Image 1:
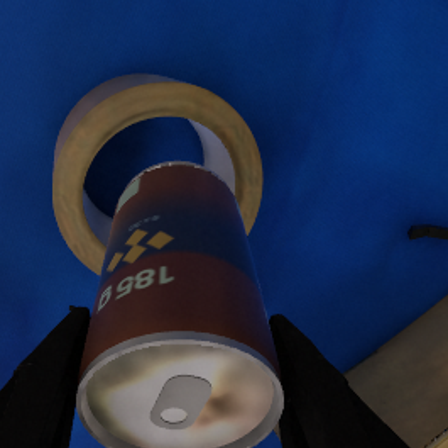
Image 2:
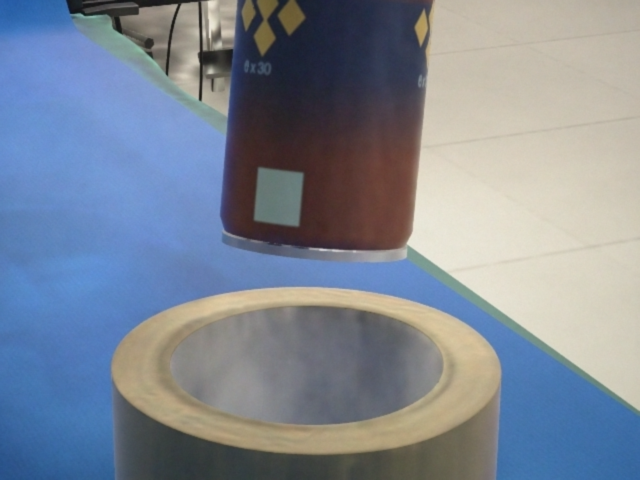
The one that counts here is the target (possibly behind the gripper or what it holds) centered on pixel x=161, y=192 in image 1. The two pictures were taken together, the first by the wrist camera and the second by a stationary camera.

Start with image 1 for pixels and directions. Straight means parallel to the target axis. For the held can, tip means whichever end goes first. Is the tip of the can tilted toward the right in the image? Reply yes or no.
yes
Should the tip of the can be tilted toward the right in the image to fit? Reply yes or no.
no
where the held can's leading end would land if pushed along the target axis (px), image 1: [160, 191]
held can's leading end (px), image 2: [314, 247]
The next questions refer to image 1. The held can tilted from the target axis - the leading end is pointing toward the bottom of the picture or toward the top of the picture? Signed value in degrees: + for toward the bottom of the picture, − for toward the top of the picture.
-7
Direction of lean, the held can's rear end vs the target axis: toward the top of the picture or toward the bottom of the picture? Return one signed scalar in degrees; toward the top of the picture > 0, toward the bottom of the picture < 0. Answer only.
-7
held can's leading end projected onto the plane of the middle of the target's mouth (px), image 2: [311, 361]
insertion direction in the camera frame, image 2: [-0.02, 0.93, 0.37]
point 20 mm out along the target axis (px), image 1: [170, 206]
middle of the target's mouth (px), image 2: [309, 361]
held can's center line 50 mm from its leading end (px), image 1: [178, 287]
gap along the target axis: 33.9 mm
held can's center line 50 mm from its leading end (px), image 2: [330, 63]
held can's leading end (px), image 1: [177, 216]
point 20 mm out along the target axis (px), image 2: [310, 294]
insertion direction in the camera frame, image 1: [-0.22, -0.26, 0.94]
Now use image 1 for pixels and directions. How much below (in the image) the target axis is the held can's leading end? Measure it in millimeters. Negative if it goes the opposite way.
-0.7
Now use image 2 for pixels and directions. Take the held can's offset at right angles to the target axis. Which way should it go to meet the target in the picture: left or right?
Left
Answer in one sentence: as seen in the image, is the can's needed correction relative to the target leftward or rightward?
Its needed correction is leftward.
